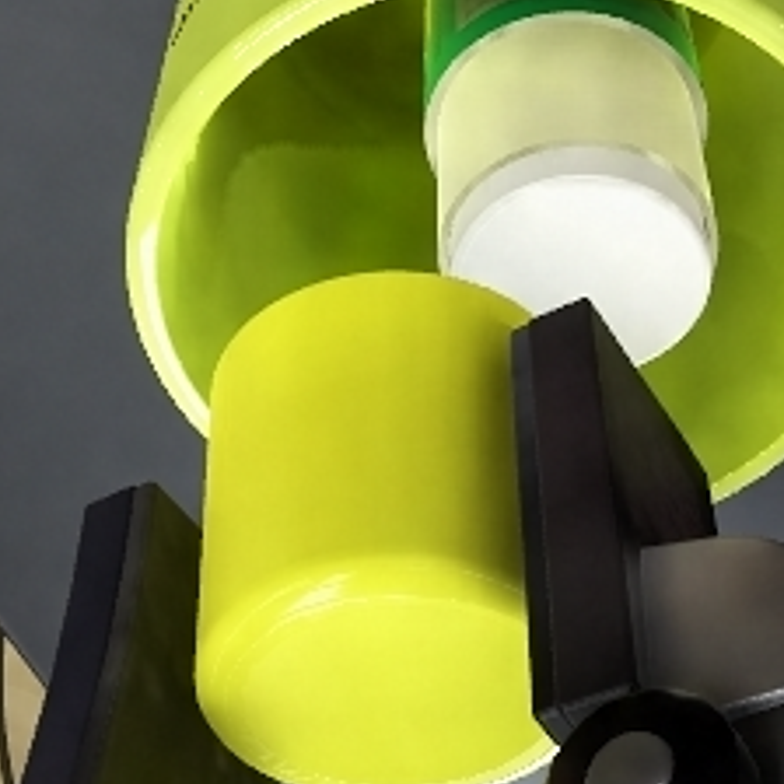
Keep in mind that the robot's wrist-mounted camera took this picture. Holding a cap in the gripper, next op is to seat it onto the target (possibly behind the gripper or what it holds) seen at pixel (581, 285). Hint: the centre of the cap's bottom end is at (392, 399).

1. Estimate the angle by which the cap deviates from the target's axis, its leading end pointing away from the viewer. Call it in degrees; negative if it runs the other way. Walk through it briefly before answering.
Leading end at (392, 399)
20 mm back along its center line: (398, 594)
If it were straight, that would be at (387, 579)
The difference has a component of 15.9 px away from the viewer
At about 8.89 px/mm, that's 15.9 / 8.89 = 1.8 mm
Its tail end leans asin(1.8 / 20) = 5° that way, so its leading end points toward the viewer
So: -5
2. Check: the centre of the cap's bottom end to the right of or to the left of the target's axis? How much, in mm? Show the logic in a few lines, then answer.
Leading end at (392, 399), target at (581, 285)
Gap along the axis ≈ 19.4 mm
Pushed straight on, it lands at (395, 257)
Its miss has a component of 183.9 px to the left
Scale that way ≈ 10.65 px/mm
Offset = 183.9 / 10.65 = 17.3 mm
So: Left, 17.3 mm
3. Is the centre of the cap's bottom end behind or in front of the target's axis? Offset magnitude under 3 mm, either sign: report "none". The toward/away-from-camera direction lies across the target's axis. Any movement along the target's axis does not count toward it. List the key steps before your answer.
Leading end at (392, 399), target at (581, 285)
Gap along the axis ≈ 19.4 mm
Pushed straight on, it lands at (395, 257)
Its miss has a component of 34.6 px toward the viewer
Scale that way ≈ 8.28 px/mm
Offset = 34.6 / 8.28 = 4.2 mm
So: In front
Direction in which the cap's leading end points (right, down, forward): [-0.02, -0.66, 0.75]
